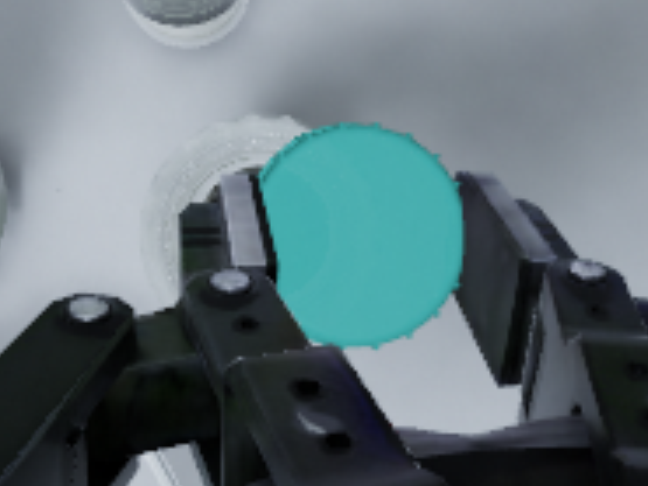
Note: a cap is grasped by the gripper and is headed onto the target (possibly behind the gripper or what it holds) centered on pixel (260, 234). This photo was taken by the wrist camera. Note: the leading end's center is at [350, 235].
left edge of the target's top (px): [137, 234]
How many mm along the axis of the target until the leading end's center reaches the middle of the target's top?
Hard to tell from nearly end-on: probably 1 to 20 mm. A side view would settle it.
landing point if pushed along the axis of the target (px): [344, 236]
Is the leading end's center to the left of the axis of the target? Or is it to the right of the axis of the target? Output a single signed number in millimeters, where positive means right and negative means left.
16.1
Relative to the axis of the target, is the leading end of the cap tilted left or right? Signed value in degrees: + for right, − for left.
-4
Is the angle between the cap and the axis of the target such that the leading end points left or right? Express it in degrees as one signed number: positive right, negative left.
-4
